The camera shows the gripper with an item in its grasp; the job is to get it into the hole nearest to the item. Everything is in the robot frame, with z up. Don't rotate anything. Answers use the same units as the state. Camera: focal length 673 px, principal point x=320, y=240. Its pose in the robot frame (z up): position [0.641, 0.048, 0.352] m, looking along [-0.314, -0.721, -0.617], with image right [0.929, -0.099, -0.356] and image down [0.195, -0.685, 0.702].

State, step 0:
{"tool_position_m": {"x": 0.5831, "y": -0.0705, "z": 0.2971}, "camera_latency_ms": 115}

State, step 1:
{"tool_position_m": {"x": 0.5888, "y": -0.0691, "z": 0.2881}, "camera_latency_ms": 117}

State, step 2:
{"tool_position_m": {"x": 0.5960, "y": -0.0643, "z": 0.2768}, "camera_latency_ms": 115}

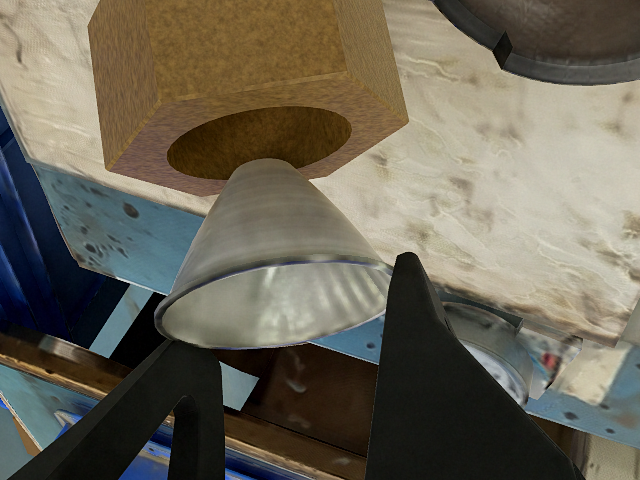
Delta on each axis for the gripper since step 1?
{"x": 0.0072, "y": 0.0048, "z": -0.0113}
